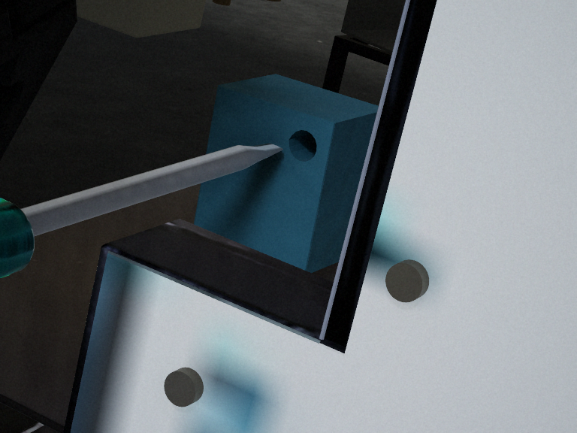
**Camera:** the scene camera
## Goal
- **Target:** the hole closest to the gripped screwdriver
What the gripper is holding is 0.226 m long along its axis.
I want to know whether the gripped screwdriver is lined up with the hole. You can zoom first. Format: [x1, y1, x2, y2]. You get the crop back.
[230, 100, 350, 220]
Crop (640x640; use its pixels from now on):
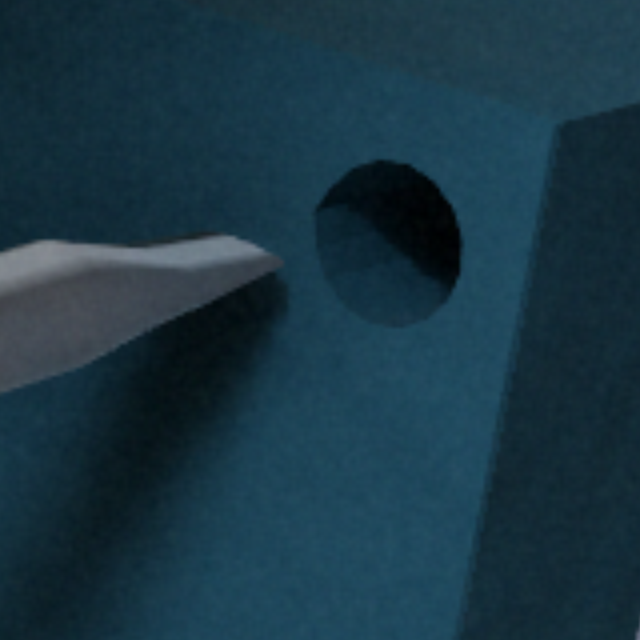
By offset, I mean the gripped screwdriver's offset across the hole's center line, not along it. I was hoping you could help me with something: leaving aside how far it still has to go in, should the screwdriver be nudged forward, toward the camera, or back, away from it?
forward
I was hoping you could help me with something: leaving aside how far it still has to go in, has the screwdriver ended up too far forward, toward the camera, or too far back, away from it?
back
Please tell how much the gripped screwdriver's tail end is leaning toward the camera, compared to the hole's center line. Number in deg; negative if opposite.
-1
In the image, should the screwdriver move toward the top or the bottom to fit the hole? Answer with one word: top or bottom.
bottom
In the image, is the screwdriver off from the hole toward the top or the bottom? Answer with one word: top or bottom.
top
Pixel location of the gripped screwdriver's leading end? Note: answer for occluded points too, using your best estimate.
(244, 248)
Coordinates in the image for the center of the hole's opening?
(386, 242)
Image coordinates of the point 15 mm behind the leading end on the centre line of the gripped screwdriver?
(111, 284)
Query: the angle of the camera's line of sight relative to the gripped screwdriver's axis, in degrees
32°
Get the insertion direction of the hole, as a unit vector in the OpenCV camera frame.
[0.50, -0.17, 0.85]
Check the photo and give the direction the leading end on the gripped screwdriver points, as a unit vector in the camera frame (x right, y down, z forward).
[0.51, -0.18, 0.84]
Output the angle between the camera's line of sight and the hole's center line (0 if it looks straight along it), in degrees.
31°
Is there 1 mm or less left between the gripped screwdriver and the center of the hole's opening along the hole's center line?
No
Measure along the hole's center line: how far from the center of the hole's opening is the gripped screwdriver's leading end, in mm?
3.1 mm
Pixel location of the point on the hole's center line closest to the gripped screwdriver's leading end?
(360, 249)
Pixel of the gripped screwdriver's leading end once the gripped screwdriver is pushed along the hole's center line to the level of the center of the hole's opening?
(270, 240)
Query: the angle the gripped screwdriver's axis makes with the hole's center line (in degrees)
1°
